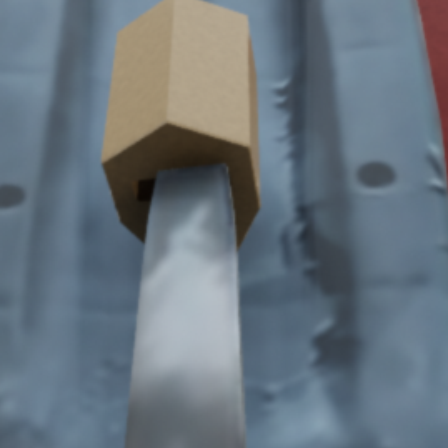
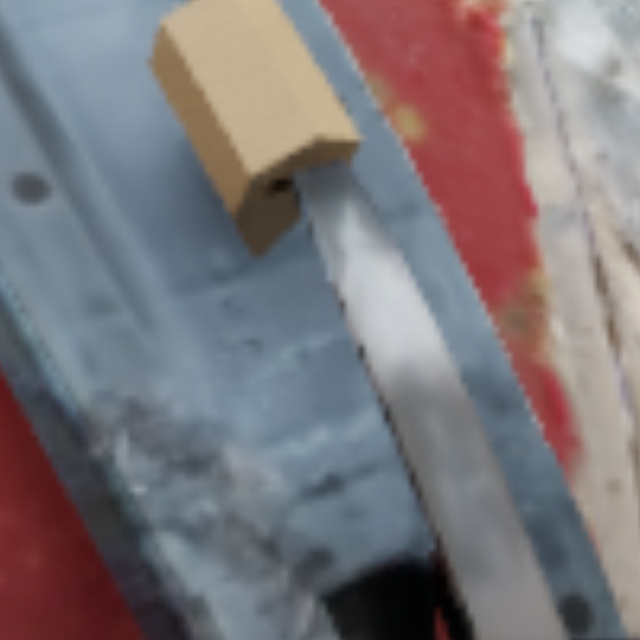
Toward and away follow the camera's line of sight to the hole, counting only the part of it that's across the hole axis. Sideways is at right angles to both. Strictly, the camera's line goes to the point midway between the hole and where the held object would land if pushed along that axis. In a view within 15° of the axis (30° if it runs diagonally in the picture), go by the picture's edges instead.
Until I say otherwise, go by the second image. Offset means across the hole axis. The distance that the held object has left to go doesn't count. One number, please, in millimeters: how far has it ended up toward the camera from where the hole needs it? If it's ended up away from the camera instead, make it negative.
+2.7 mm

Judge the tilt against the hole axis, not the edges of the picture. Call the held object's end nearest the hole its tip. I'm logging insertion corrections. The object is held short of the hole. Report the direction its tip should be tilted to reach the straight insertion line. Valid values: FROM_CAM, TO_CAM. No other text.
FROM_CAM

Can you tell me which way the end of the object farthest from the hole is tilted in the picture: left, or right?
Left

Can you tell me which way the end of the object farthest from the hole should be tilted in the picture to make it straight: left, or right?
Right

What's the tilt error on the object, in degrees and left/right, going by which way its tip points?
3° right

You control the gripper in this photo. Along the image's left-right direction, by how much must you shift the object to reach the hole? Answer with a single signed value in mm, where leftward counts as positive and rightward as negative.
+5.3 mm

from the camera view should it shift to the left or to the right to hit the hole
to the left

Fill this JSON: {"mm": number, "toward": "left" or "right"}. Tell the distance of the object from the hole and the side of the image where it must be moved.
{"mm": 5.3, "toward": "left"}
